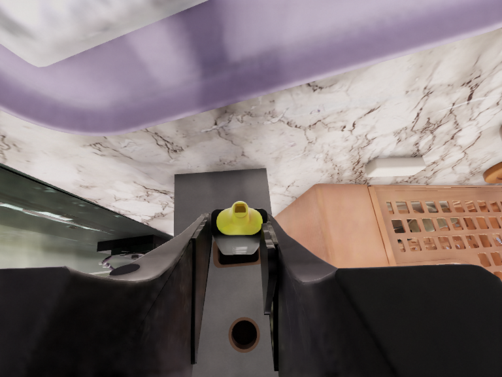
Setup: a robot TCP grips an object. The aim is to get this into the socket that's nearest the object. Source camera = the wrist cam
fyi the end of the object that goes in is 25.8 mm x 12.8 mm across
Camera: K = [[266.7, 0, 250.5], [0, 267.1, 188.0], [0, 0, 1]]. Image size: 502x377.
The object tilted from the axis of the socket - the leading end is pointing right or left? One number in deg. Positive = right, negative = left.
-1

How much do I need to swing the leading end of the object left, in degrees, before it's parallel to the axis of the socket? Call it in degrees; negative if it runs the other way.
-1

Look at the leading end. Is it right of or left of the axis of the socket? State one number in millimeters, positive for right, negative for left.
0.0

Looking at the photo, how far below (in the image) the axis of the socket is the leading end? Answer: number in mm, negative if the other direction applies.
-3.4

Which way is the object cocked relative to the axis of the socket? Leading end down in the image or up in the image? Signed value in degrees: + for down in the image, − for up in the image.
0

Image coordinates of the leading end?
(238, 246)

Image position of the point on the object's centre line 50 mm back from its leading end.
(239, 232)

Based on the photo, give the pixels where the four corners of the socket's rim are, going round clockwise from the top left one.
(217, 241), (257, 238), (259, 261), (218, 265)

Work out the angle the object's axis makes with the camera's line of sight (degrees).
9 degrees

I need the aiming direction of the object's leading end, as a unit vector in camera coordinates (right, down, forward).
[-0.05, 0.37, 0.93]

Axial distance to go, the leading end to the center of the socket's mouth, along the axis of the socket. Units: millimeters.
Hard to tell when looking along the axis: roughly 0 to 16 mm. A look from the side would help.

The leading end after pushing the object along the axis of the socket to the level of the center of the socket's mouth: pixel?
(238, 246)
